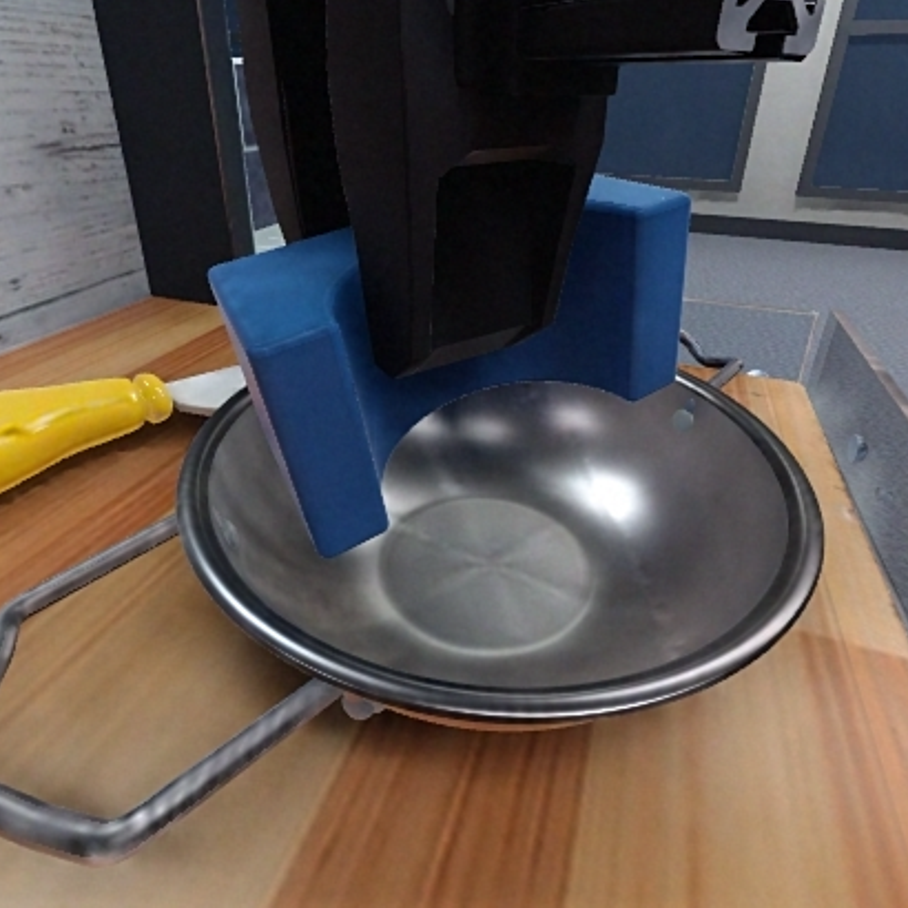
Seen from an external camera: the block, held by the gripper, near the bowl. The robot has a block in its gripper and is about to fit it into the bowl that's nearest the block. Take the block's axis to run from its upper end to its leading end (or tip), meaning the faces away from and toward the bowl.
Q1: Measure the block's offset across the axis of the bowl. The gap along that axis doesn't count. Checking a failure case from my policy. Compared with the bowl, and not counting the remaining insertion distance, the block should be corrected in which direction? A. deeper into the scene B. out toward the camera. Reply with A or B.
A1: A
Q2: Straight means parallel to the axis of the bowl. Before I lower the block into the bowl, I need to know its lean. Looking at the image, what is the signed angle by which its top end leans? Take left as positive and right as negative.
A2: 8.1°
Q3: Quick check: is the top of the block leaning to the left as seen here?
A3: Yes.
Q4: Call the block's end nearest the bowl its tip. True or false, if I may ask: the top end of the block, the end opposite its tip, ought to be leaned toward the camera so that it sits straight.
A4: False
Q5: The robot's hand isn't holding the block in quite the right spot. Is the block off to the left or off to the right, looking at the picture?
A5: It's off to the left.
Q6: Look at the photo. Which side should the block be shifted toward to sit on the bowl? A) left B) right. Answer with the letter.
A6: B
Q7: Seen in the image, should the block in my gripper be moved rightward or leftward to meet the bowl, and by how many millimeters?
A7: Rightward, 3.6 mm
